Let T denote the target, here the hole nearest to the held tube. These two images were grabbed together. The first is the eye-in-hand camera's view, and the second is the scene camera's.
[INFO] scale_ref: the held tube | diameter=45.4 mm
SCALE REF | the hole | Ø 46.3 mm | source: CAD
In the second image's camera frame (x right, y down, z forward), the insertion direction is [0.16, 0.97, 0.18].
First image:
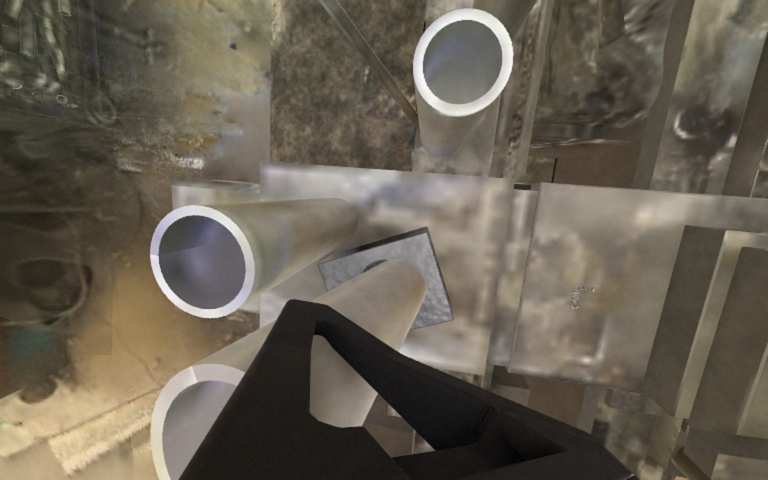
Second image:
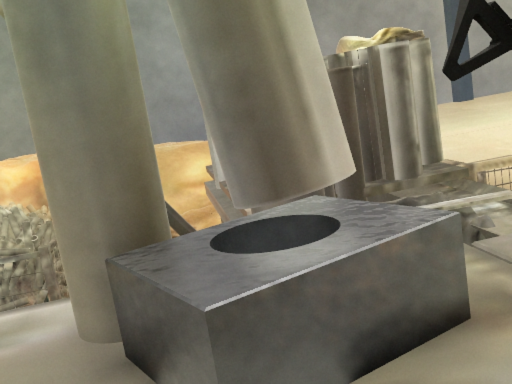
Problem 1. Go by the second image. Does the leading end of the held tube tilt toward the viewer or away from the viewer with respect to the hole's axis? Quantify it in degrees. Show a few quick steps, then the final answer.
If it were straight, the held tube would be seen about 79° from end-on
It's seen about 82° from end-on
Its tail end leans 82 - 79 = 3° away from the viewer, so its leading end points toward the viewer
So: toward, 3 degrees
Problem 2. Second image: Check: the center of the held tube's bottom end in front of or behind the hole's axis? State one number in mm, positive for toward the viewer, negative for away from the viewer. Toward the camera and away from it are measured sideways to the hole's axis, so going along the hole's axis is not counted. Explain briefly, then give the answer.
The second image: leading end at (294, 187), hole at (274, 232)
The first image: leading end at (396, 287), hole at (385, 286)
Let g be the gap along the axis, d the offset away from the second image's camera, and s the offset to the right in the second image
s ≈ 9.4 mm
In the second image it looks 14.7 mm out along the axis: 0.97 g + 0.25 d - 0.01 s = 14.7
In the first image it looks -2.7 mm out along the axis: 0.35 g - 0.93 d - 0.11 s = -2.7
Solving: g = 13.5 mm, d = 6.9 mm
So: -6.9
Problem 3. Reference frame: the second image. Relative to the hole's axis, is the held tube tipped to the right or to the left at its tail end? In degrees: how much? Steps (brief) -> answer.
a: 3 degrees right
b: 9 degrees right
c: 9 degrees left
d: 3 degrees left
Leading end at (294, 187)
50 mm back along its center line: (252, 52)
If it were straight, that would be at (272, 46)
The difference has a component of 21.3 px to the left
At about 2.89 px/mm, that's 21.3 / 2.89 = 7.4 mm
Its tail end leans asin(7.4 / 50) = 9° that way, so its leading end points to the right
So: c
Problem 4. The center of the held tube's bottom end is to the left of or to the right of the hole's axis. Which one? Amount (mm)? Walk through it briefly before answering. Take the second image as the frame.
Leading end at (294, 187), hole at (274, 232)
Gap along the axis ≈ 13.4 mm
Pushed straight in, it lands at (299, 223)
Its miss has a component of 26.4 px to the right
Scale that way ≈ 2.8 px/mm
Offset = 26.4 / 2.8 = 9.4 mm
So: right, 9.4 mm
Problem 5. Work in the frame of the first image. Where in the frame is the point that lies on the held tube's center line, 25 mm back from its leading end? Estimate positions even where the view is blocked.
(388, 296)
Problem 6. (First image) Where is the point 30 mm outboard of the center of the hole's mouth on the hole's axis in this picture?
(379, 299)
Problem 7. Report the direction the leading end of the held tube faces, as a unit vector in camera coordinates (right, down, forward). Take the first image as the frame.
[0.27, -0.07, 0.96]
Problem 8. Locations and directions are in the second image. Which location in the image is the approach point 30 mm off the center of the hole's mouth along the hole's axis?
(261, 148)
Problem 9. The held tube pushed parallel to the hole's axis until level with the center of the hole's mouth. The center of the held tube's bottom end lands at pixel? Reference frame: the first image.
(398, 282)
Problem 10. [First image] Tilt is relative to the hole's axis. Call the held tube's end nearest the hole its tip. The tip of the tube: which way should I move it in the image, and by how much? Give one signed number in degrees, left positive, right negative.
9°
